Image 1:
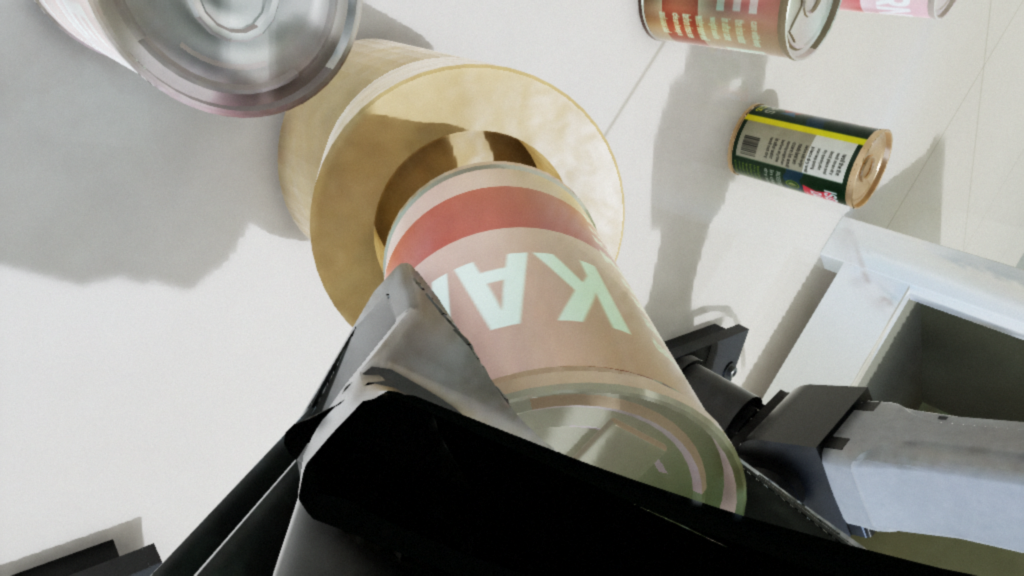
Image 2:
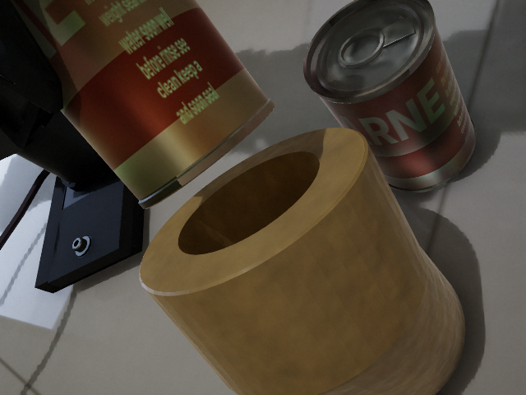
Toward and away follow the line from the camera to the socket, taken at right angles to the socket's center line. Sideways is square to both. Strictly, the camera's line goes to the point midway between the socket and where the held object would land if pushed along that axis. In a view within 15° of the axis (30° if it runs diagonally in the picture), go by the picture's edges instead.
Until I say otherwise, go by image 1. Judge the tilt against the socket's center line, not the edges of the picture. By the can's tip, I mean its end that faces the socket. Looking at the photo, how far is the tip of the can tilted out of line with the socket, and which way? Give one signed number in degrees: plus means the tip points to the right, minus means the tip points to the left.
8°
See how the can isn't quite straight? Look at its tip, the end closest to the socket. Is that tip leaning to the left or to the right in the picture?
Right
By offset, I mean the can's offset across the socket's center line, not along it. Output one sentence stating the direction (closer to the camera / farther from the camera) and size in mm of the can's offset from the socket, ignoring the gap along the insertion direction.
The can is 2.4 mm farther from the camera.
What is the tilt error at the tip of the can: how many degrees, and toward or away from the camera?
3° toward the camera
